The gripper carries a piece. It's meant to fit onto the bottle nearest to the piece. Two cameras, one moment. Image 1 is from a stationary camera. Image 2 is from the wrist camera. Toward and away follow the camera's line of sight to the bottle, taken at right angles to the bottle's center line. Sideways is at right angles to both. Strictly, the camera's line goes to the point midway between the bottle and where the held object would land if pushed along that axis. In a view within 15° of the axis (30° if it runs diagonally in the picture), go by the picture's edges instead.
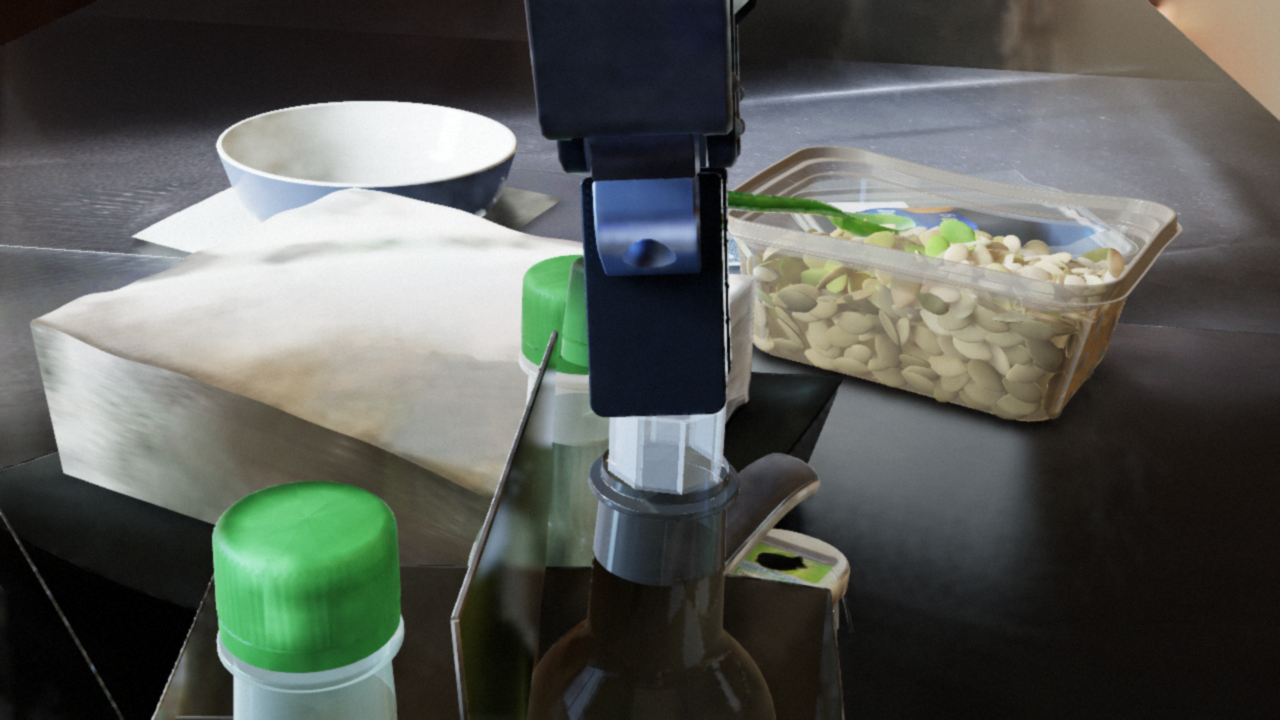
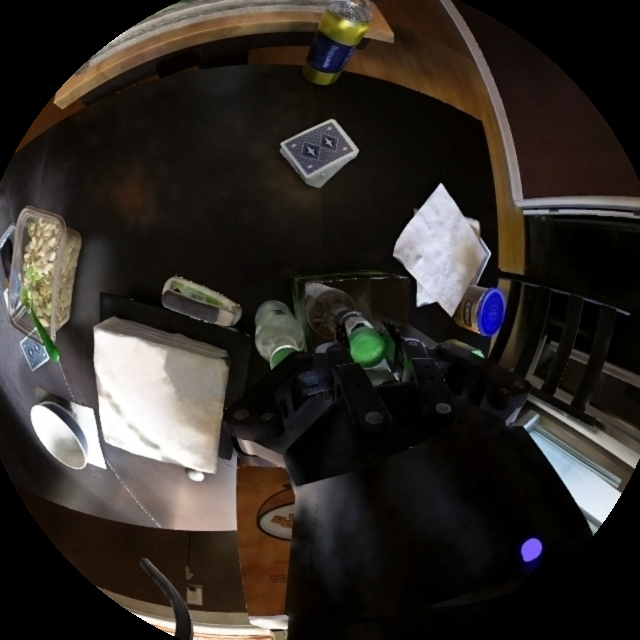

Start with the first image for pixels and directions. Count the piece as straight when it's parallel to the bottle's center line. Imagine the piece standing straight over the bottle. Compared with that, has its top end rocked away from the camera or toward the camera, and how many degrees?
Away from the camera, 15 degrees.
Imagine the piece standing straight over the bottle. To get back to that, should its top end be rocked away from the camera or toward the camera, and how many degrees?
Toward the camera, 15 degrees.
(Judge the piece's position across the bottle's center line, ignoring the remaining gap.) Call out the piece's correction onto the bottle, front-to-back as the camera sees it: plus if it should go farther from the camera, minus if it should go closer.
-1.1 mm
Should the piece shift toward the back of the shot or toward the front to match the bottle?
Toward the front
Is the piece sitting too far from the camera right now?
Yes
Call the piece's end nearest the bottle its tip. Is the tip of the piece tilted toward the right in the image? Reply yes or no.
no
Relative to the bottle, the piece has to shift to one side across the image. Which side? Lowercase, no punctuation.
right
